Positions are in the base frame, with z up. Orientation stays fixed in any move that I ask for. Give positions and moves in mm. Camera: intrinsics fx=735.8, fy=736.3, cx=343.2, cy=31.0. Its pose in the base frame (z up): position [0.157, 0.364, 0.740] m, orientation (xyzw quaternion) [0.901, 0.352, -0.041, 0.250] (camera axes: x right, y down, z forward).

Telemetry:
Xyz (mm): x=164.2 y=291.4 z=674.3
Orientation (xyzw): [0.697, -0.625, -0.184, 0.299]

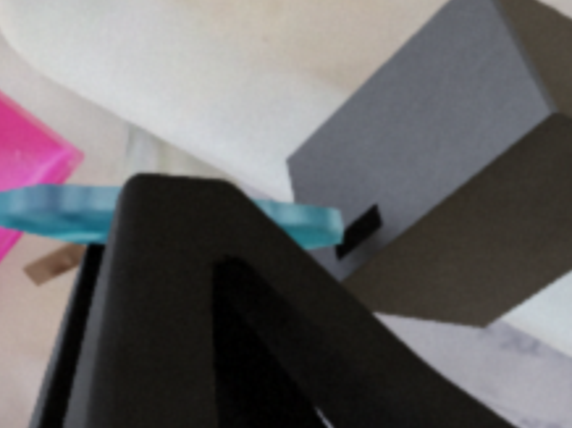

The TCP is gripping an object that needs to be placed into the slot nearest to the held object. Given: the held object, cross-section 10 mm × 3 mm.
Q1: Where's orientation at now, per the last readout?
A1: [0.697, -0.625, -0.184, 0.299]

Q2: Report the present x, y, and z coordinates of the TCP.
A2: x=164.2 y=291.4 z=674.3

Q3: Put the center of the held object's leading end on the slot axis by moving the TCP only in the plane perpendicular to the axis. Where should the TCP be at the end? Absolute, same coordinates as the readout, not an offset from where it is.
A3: x=164.0 y=291.5 z=674.0
